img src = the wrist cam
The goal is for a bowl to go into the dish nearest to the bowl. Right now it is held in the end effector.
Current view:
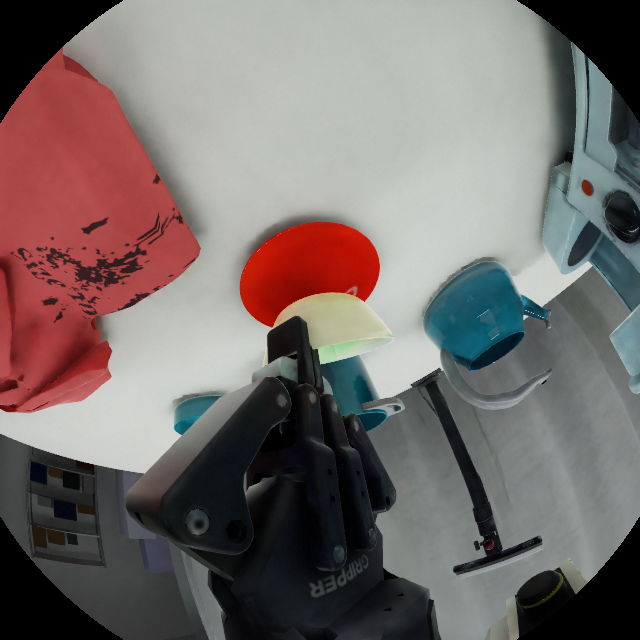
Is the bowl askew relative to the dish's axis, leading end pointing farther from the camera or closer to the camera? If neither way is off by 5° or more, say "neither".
Closer
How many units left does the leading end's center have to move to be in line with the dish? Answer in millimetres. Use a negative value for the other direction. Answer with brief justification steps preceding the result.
Leading end at (317, 302), dish at (311, 286)
Gap along the axis ≈ 15.8 mm
Pushed straight in, it lands at (311, 285)
Its miss has a component of 0.5 px right
Scale that way ≈ 1.46 px/mm
Offset = 0.5 / 1.46 = 0.3 mm
Answer: 0.3
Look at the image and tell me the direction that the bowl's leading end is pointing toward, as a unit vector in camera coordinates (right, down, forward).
[-0.21, -0.94, 0.26]
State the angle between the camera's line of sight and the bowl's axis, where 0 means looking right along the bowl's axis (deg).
71
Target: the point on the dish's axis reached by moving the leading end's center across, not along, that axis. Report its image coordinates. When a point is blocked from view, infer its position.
(316, 302)
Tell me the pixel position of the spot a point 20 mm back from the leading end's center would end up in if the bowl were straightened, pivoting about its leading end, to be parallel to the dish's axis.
(325, 326)
